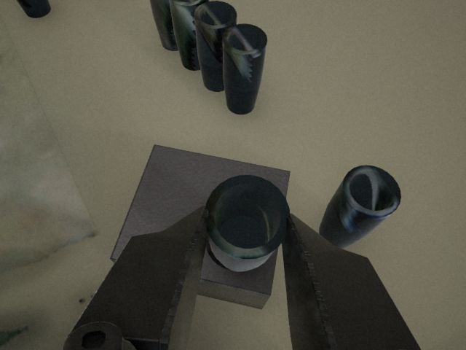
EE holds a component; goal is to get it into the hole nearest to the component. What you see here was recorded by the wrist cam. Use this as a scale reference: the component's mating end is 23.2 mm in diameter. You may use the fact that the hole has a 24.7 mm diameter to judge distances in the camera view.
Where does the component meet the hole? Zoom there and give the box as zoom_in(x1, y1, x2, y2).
zoom_in(160, 140, 330, 310)
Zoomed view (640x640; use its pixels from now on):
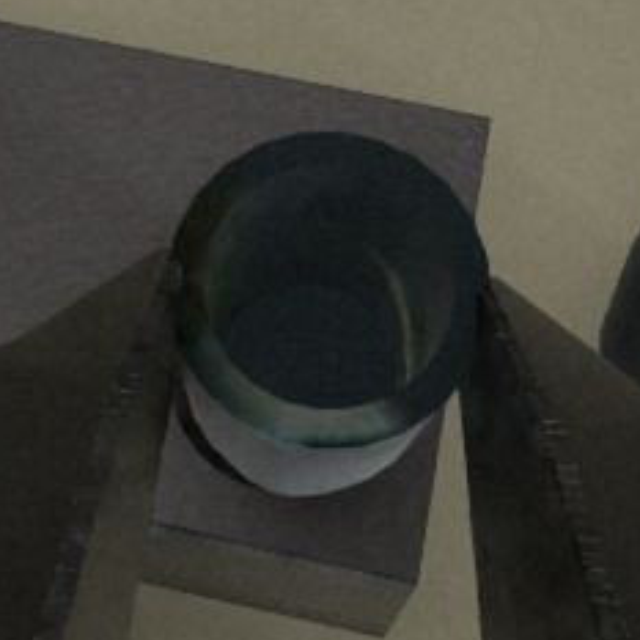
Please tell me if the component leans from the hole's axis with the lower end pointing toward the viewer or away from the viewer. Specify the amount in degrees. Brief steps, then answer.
If it were straight, the component would be seen about 17° from end-on
It's seen about 10° from end-on
Its top leans 17 - 10 = 7° toward the viewer, so its lower end points away from the viewer
So: Away, 7°
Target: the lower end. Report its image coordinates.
[298, 407]
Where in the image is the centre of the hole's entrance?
[282, 378]
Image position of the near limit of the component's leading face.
[288, 497]
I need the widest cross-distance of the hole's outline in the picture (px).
224 px
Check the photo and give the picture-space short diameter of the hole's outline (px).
215 px
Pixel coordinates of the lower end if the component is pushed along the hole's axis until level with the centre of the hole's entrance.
[297, 411]
